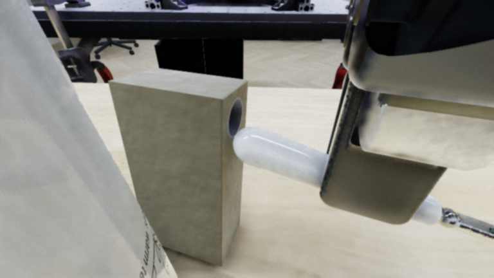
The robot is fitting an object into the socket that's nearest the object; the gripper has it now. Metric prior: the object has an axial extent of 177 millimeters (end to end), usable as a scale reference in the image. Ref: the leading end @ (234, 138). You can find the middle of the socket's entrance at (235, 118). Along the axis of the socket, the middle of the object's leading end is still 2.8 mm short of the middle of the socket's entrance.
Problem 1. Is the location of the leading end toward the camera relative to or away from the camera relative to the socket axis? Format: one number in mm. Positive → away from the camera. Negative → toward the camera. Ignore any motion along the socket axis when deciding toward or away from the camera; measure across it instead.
-6.0
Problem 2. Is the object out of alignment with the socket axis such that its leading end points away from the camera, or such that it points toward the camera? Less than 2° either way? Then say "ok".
ok
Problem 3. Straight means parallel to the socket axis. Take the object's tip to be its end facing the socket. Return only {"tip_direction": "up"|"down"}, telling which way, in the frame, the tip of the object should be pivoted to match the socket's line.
{"tip_direction": "down"}
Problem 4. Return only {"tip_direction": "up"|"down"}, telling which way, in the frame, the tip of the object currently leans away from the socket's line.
{"tip_direction": "up"}
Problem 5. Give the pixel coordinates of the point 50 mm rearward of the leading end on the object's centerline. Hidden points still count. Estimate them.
(391, 196)
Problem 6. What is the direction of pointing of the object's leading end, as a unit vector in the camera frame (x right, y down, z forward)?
[-0.92, -0.33, 0.22]
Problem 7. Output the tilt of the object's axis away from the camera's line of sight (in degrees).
74°
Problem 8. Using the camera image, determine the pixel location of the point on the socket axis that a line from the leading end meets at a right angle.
(243, 119)
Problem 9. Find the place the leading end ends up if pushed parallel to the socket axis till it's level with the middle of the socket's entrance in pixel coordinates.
(226, 136)
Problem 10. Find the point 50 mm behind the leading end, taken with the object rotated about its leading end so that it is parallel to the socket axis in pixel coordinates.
(399, 171)
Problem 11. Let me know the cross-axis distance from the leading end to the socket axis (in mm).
9.3 mm
